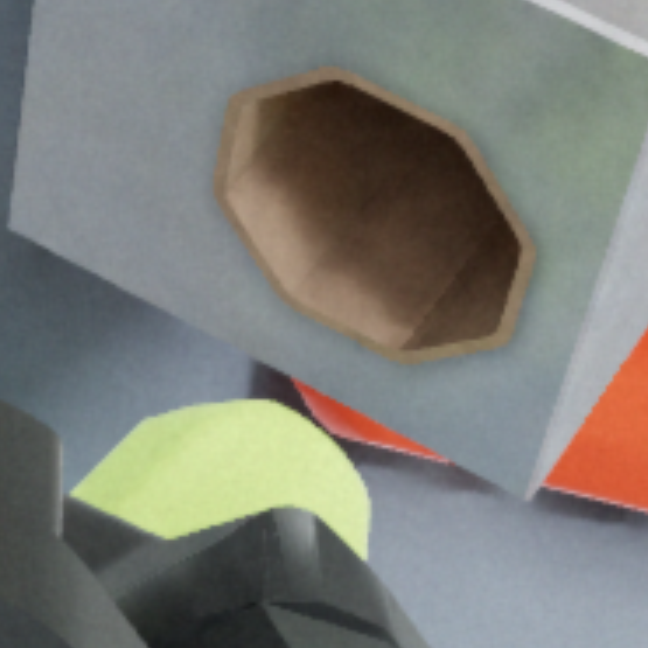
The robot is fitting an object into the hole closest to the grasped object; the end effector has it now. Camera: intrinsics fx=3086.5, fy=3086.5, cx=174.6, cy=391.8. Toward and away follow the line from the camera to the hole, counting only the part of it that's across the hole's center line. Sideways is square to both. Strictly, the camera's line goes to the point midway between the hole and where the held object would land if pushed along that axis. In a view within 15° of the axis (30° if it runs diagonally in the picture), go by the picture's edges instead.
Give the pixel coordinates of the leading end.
(305, 460)
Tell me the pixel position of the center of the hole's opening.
(369, 220)
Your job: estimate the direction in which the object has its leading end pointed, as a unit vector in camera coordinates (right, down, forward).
[0.65, -0.65, 0.40]
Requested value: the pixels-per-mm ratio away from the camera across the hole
10.0
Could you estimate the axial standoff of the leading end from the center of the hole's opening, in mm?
13 mm
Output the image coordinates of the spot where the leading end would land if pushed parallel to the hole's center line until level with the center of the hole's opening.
(398, 338)
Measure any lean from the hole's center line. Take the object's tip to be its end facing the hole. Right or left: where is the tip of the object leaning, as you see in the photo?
right
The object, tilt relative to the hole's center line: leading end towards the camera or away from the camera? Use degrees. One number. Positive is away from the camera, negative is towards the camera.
-13
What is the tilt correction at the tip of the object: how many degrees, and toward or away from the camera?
13° away from the camera
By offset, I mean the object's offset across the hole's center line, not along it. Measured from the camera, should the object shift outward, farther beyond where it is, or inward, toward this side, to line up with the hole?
Inward
